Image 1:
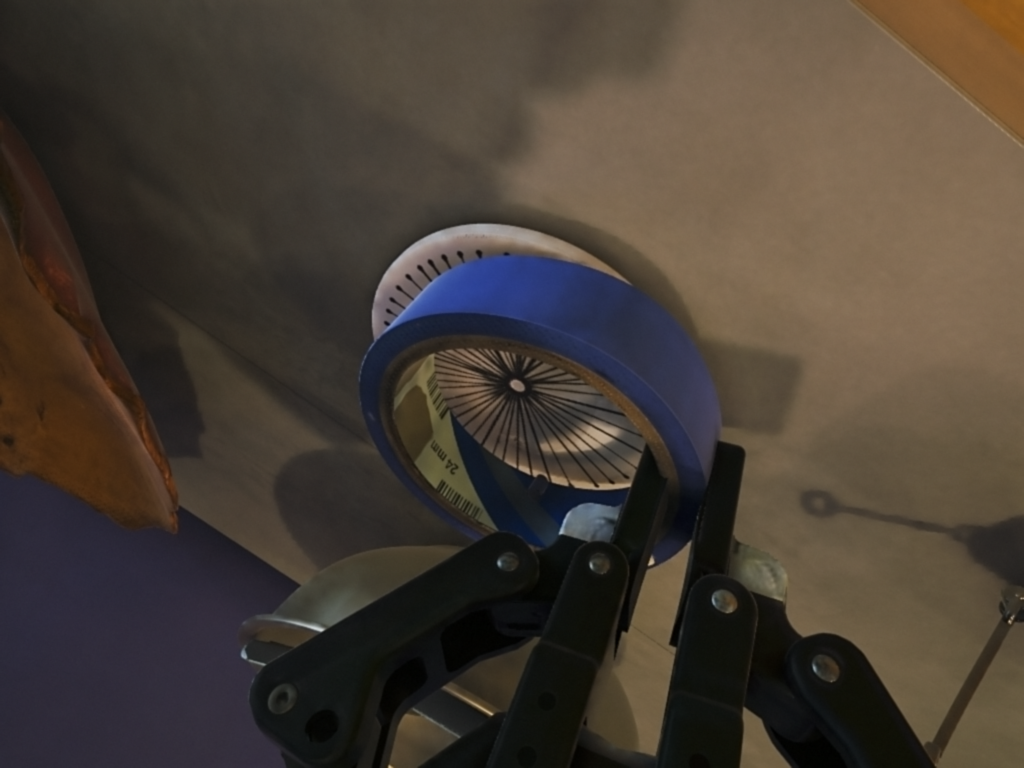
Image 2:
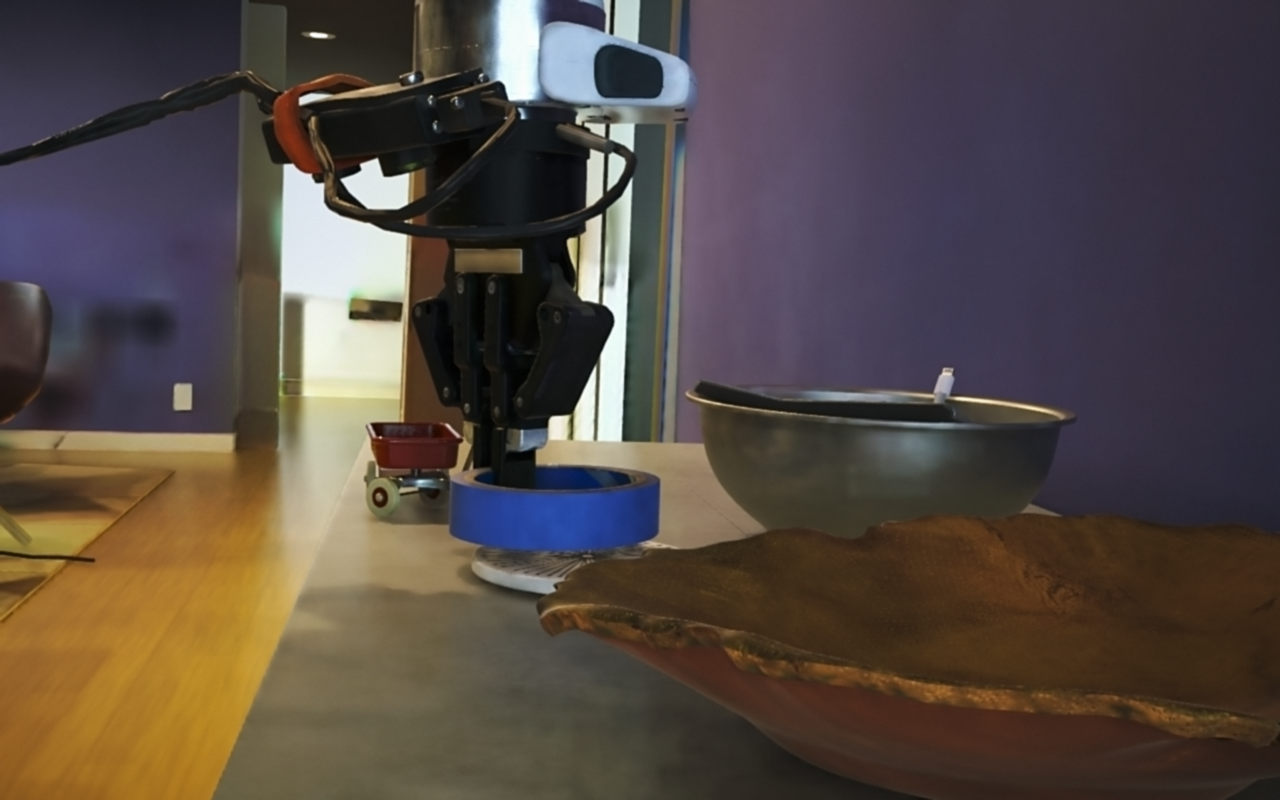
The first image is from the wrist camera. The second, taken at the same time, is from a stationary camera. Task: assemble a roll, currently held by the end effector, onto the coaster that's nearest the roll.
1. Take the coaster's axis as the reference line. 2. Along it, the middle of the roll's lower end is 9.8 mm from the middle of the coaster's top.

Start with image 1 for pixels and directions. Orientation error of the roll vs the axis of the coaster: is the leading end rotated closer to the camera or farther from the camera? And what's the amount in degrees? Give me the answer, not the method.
Farther, 1.7°
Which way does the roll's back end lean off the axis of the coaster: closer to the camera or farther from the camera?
Closer
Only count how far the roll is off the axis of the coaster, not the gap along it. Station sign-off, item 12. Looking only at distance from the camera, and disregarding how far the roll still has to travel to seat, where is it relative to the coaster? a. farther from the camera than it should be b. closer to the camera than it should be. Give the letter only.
b
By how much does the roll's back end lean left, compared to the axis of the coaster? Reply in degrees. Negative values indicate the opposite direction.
-0.4
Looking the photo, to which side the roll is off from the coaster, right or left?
Right
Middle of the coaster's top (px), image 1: [515, 385]
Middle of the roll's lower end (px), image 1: [550, 401]
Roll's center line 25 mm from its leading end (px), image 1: [517, 464]
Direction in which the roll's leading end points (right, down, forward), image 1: [0.38, -0.63, 0.67]
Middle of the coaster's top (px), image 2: [588, 556]
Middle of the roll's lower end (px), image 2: [554, 530]
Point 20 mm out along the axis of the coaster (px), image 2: [590, 512]
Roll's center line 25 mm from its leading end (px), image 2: [555, 475]
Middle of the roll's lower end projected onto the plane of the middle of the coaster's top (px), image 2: [554, 551]
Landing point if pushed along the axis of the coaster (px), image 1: [562, 379]
